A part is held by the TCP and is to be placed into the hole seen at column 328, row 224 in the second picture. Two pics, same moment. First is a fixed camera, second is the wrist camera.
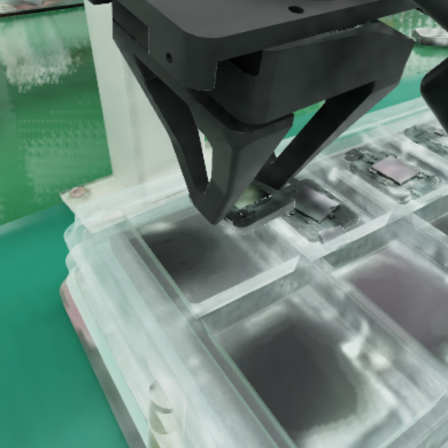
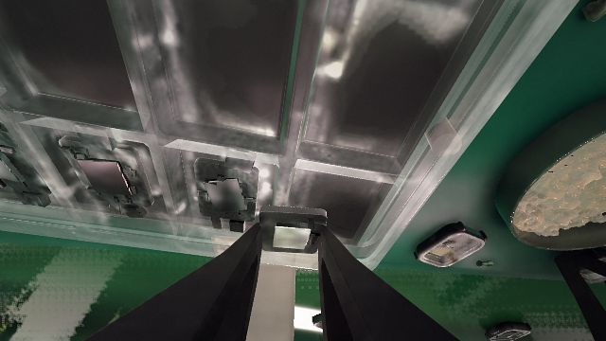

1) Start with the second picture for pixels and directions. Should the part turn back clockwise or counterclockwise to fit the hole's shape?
clockwise
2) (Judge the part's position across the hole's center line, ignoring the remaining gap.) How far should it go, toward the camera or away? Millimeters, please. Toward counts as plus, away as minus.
-1.6 mm
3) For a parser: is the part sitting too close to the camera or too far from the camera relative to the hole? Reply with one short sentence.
It is too close to the camera.
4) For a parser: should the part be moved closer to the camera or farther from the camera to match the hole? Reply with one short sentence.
It should be moved farther from the camera.
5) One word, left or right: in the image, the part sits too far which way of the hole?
left
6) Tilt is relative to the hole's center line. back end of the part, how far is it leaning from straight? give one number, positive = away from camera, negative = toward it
+7.2°
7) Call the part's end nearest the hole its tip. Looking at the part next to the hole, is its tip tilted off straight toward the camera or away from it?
Its tip is tilted off toward the camera.
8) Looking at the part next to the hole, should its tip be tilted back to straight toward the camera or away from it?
Its tip should be tilted back away from the camera.
